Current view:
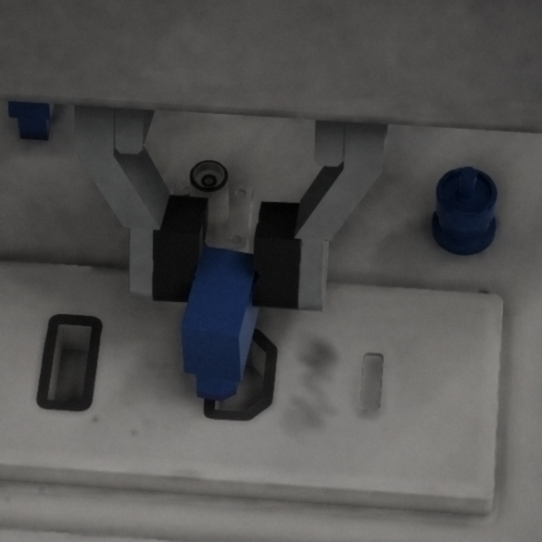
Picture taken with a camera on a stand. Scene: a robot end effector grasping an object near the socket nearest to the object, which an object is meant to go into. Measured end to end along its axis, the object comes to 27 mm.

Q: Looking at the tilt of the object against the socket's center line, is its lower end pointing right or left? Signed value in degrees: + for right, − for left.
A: 0

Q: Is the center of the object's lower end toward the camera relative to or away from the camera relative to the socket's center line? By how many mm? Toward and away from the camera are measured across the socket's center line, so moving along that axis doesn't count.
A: 0 mm

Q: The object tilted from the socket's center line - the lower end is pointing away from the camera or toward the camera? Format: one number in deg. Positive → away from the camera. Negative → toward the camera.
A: -4
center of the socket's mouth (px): (241, 373)
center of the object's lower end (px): (224, 366)
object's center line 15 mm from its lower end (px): (222, 324)
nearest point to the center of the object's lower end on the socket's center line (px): (240, 364)
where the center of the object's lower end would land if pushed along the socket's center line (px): (224, 374)
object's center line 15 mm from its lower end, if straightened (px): (222, 328)
